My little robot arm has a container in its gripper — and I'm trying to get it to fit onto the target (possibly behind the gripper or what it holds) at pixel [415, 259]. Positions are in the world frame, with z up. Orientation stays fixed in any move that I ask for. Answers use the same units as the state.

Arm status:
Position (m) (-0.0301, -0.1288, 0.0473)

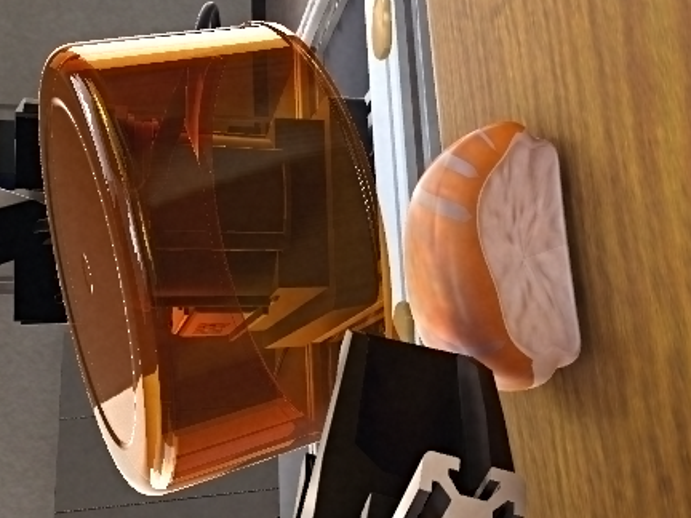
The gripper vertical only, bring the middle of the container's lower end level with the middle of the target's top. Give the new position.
(-0.0301, -0.1288, 0.0183)

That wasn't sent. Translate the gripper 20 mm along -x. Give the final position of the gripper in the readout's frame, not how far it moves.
(-0.0501, -0.1288, 0.0473)
